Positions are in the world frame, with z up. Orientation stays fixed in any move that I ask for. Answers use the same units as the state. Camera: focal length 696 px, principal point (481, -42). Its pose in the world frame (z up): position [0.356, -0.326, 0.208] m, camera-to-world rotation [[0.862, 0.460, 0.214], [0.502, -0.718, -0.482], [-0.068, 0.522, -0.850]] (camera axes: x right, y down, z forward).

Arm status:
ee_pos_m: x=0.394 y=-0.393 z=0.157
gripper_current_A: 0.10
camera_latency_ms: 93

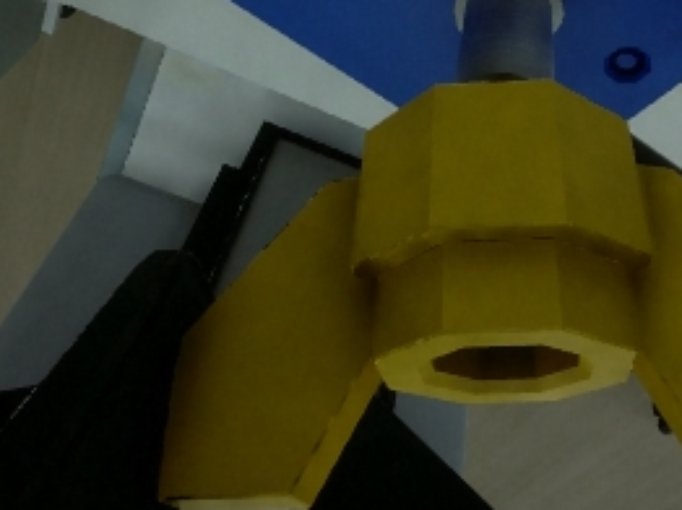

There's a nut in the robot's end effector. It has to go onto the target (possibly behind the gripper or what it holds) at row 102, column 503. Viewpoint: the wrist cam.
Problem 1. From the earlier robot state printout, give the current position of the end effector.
x=0.394 y=-0.393 z=0.157

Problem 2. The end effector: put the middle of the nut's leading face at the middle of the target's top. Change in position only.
x=0.002 y=-0.002 z=-0.012

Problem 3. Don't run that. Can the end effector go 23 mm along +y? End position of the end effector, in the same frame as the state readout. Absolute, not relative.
x=0.394 y=-0.370 z=0.157

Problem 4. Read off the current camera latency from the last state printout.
93 ms
